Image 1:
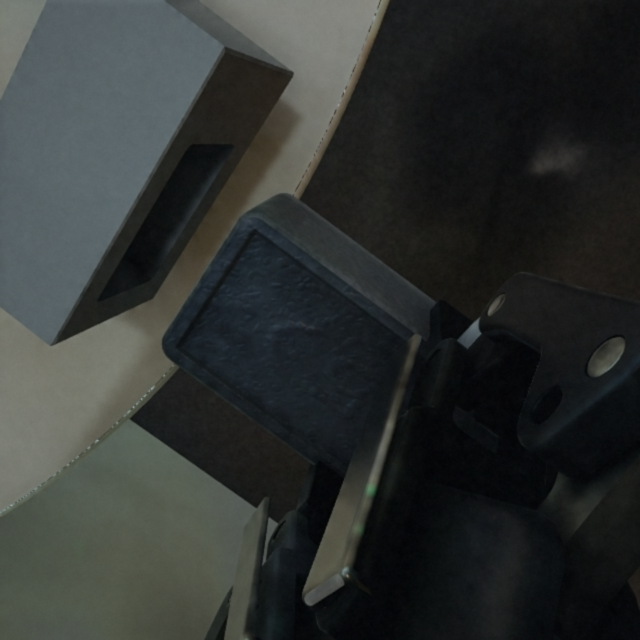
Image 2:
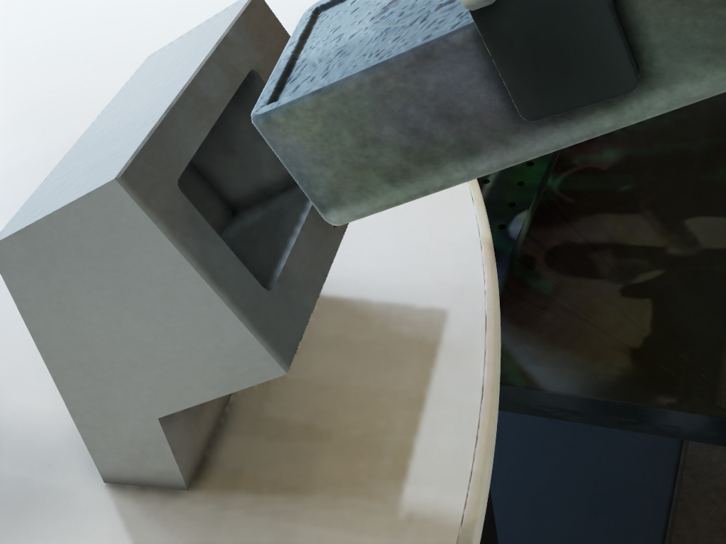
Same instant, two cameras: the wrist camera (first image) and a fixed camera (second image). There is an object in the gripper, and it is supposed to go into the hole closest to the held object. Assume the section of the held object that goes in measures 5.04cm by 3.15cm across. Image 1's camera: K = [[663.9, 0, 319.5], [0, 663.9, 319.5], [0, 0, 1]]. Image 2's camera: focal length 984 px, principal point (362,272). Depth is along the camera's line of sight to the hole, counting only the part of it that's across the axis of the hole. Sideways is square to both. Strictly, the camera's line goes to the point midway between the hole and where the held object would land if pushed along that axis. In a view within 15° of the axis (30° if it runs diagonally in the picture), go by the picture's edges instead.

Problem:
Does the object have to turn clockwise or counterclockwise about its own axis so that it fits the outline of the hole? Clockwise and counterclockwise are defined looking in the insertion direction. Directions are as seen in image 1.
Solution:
Clockwise
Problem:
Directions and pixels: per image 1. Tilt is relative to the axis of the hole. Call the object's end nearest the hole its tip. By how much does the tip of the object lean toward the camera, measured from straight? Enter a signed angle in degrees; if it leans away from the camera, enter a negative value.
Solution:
3.5°
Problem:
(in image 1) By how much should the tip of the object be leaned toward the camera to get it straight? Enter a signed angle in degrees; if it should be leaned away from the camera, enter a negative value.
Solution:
-3.5°
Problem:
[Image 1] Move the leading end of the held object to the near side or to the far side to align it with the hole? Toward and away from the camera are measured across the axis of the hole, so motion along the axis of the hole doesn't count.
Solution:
Far side
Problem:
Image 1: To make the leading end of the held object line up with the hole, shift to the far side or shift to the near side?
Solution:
Far side
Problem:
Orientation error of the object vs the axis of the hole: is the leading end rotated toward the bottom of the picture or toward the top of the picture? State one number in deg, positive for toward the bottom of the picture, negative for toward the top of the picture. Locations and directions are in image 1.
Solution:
1.0
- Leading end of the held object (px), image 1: (218,264)
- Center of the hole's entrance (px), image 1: (168,221)
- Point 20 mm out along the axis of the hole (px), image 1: (222,262)
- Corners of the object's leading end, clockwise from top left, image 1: (243,207), (277,188), (198,309), (155,345)
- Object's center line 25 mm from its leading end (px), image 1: (290,318)
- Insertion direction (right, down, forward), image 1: [-0.79, -0.61, 0.03]
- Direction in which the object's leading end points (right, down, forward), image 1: [-0.80, -0.60, -0.03]
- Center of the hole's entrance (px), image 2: (260,175)
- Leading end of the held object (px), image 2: (312,115)
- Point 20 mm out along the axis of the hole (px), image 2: (325,143)
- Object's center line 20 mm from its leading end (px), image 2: (386,84)
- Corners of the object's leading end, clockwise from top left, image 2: (301,10), (368,111), (324,229), (243,121)
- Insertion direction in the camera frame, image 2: [-0.80, 0.31, 0.51]
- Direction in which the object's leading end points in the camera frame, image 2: [-0.83, 0.26, 0.49]
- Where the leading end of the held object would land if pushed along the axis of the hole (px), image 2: (245,150)
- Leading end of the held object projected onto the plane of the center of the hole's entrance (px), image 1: (159,219)
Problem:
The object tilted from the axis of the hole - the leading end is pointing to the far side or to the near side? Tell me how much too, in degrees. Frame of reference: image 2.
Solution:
Near side, 1.0°
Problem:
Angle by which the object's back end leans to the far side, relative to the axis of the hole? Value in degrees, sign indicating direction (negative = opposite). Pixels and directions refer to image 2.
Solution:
1.0
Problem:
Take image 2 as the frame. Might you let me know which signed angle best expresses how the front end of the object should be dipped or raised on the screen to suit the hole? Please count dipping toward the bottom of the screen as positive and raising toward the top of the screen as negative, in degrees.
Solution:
+3.5°
